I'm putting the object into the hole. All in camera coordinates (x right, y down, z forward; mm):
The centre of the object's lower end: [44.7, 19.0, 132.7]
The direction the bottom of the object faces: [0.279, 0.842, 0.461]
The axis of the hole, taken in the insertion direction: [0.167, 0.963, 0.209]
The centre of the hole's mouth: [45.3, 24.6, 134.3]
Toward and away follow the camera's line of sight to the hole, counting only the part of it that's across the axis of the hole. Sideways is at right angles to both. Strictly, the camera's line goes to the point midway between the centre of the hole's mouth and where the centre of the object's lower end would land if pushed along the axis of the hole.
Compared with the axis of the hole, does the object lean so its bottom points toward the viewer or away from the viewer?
Away
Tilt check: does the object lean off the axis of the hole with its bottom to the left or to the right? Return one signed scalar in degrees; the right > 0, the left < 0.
2
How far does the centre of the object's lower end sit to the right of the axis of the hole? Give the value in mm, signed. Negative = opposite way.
0
